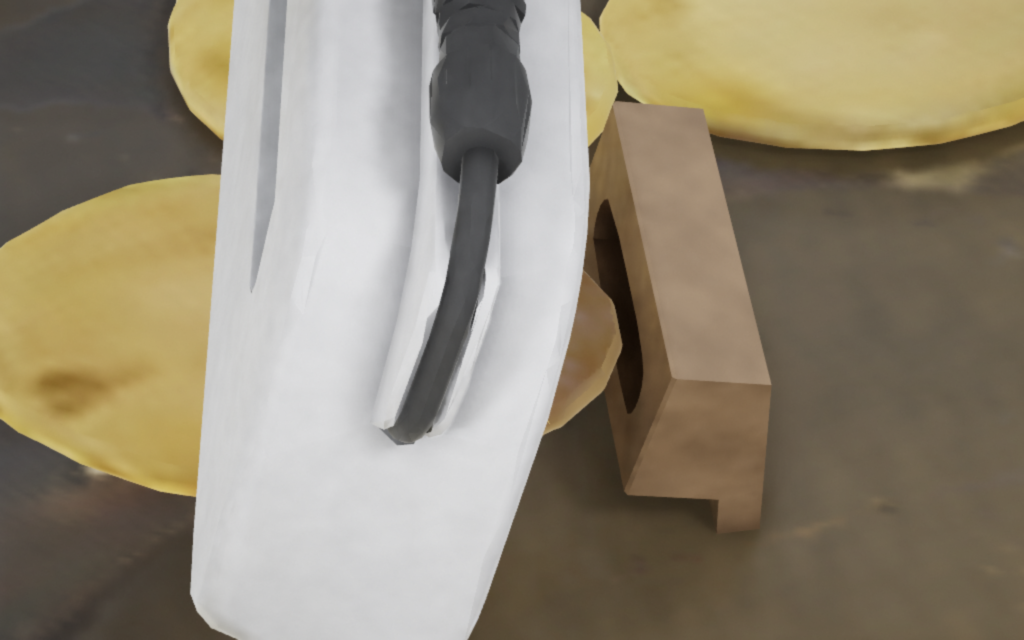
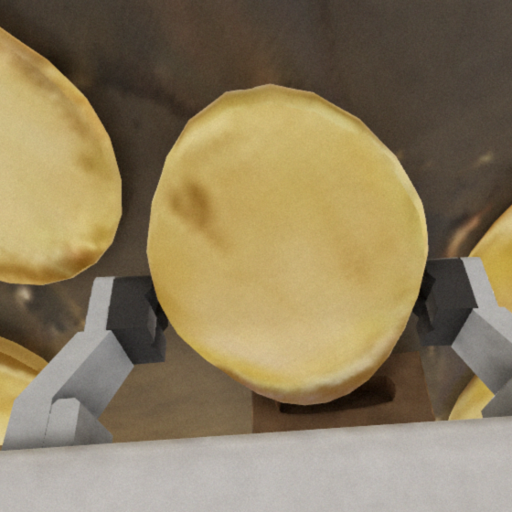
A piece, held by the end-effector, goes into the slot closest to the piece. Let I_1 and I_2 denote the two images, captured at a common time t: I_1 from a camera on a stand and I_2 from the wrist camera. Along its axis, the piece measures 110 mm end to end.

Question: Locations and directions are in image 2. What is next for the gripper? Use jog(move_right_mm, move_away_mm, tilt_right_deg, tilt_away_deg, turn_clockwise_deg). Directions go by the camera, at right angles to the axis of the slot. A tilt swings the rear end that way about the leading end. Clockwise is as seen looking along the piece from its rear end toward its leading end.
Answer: jog(7.1, 0.4, 0, -5, 0)
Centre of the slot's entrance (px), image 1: (618, 301)
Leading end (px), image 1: (618, 329)
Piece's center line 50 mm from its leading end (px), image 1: (319, 328)
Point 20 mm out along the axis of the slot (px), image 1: (503, 294)
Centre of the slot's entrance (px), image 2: (334, 395)
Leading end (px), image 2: (314, 397)
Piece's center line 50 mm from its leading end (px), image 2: (298, 308)
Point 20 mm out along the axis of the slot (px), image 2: (331, 369)
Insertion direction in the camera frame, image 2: [0.12, 0.53, 0.84]
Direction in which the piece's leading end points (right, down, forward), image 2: [0.13, 0.60, 0.79]
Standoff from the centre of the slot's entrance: 1.3 mm
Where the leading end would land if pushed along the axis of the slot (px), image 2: (315, 399)
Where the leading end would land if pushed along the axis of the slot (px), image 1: (625, 330)
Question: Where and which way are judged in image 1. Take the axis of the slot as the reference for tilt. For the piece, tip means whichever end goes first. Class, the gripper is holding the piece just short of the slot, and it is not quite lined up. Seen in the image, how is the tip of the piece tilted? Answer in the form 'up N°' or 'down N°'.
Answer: up 3°
